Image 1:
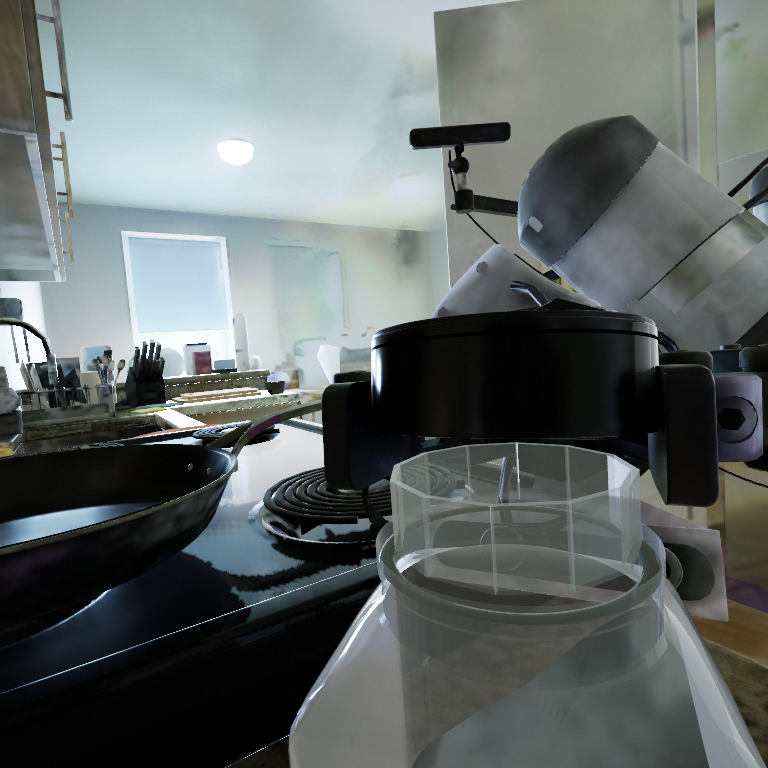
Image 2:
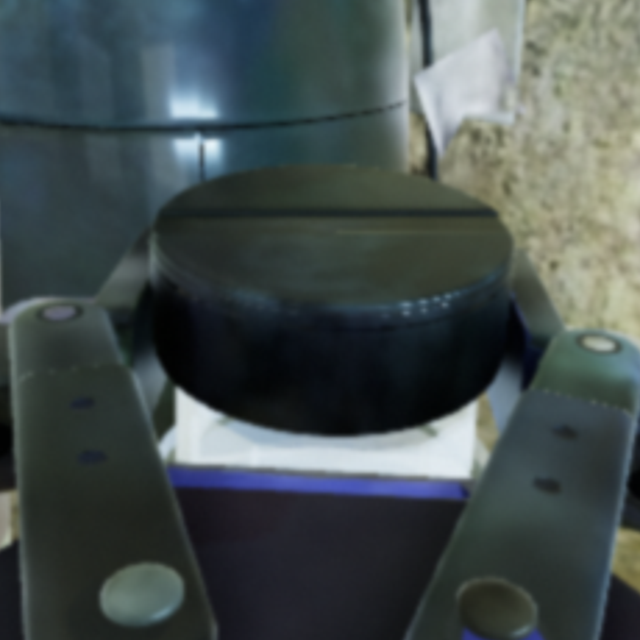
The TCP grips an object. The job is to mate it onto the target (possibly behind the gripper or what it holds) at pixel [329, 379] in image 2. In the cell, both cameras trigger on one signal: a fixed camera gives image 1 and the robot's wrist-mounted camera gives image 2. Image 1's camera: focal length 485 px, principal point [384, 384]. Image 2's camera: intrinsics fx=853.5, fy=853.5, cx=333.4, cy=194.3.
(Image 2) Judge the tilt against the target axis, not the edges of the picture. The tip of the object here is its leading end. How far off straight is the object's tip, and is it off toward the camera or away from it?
7°, away from the camera
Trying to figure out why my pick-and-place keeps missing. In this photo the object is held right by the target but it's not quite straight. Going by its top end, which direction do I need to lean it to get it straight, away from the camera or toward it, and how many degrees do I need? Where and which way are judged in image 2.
Away from the camera, 7°
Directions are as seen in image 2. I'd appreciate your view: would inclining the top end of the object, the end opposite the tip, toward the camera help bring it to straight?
No
